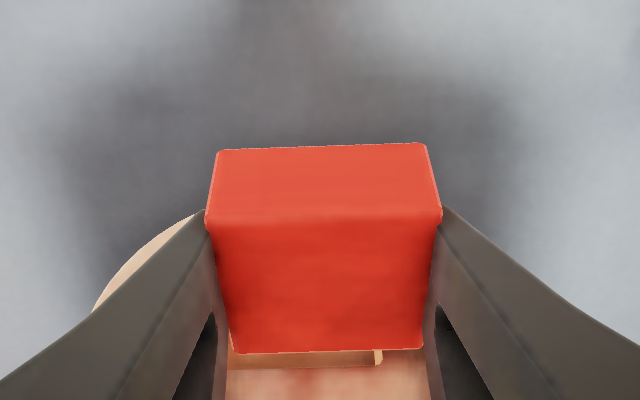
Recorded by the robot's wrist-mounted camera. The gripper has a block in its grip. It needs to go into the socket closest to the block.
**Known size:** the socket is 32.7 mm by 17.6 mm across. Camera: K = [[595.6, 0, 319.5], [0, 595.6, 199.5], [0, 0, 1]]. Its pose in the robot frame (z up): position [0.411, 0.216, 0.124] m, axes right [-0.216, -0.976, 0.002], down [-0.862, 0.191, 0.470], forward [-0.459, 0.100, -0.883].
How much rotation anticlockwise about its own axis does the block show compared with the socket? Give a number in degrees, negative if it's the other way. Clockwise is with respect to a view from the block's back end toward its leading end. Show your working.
Across its leading end, its midline runs from (236, 319) to (418, 313)
Matched to the socket, that would run from (236, 319) to (418, 314)
So it's rolled about 0°
Answer: 0
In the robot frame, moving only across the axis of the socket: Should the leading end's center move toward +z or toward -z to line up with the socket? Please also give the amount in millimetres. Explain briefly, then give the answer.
Move to the right ≈ -7.2 mm, along [-0.15, -0.98, -0.08]
Move further from the camera ≈ 3.1 mm, along [0.26, 0.04, -0.97]
z: -7.2 × -0.08 + 3.1 × -0.97 = -2.4 mm
Answer: -z, 2.4 mm
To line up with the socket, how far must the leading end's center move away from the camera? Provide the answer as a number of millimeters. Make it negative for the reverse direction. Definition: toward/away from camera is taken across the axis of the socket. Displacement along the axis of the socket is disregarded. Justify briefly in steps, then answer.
Leading end at (327, 316), socket at (285, 324)
Gap along the axis ≈ 5.3 mm
Pushed straight in, it lands at (328, 335)
Its miss has a component of 15.0 px nearer to the camera
Scale that way ≈ 4.78 px/mm
Offset = 15.0 / 4.78 = 3.1 mm
Answer: 3.1
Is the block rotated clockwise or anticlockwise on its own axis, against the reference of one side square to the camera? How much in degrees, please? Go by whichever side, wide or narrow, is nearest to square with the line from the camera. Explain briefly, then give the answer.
Across its leading end, its midline runs from (236, 319) to (418, 313)
Square to the camera, that would run from (236, 320) to (418, 313)
So it's rolled about 0°
Answer: 0 degrees
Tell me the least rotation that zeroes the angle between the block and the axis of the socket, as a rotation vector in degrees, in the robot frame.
[0, -1, 0]
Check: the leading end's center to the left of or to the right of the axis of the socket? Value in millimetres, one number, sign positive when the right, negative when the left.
7.2
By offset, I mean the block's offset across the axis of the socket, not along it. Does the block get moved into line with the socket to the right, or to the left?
left
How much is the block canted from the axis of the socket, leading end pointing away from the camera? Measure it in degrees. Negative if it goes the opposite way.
-1
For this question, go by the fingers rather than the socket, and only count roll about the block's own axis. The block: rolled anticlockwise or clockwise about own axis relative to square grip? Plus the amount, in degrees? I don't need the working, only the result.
clockwise, 1 degree
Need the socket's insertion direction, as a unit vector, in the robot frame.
[-0.95, 0.17, -0.25]
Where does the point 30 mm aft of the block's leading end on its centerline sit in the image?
(322, 176)
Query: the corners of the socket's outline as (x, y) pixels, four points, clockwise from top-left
(200, 288), (374, 282), (383, 365), (185, 371)
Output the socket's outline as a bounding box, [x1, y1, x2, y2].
[185, 282, 383, 371]
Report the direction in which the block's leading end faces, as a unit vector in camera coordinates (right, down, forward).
[0.03, 0.75, 0.66]
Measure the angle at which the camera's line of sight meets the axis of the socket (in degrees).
36 degrees
